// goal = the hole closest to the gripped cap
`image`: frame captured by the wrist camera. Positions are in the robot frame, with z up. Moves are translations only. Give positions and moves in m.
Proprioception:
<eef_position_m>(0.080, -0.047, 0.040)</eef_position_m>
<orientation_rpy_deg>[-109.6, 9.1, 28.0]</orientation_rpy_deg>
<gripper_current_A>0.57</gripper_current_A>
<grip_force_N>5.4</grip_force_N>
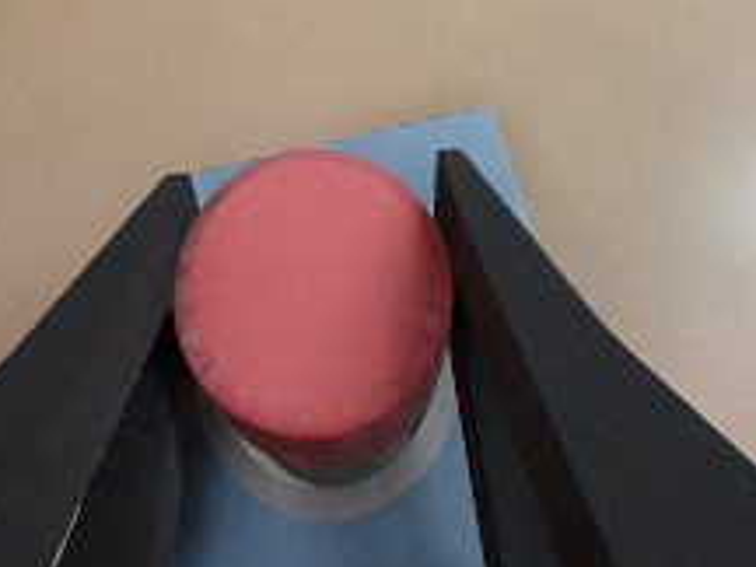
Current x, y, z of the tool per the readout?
(0.080, -0.047, 0.040)
